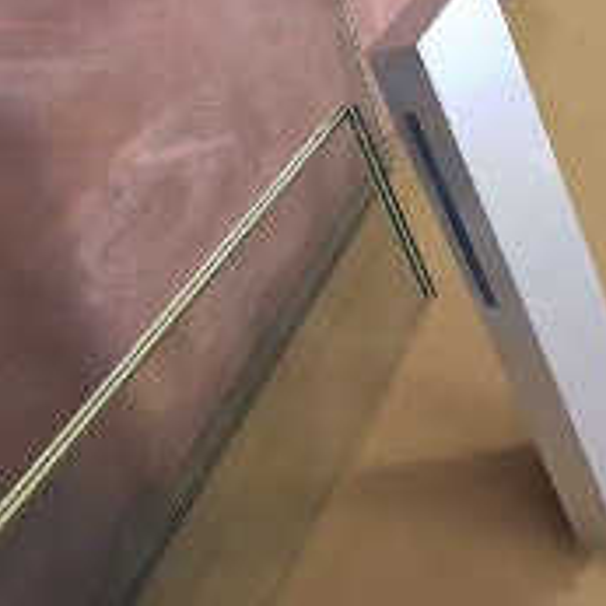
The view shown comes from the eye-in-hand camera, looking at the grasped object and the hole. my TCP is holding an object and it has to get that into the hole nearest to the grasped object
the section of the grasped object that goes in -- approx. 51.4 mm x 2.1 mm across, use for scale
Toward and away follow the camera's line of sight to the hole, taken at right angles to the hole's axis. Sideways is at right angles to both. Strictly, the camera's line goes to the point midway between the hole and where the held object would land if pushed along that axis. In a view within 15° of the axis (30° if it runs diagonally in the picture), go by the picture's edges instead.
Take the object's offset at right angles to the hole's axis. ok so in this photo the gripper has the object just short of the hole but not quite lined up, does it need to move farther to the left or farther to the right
farther to the right
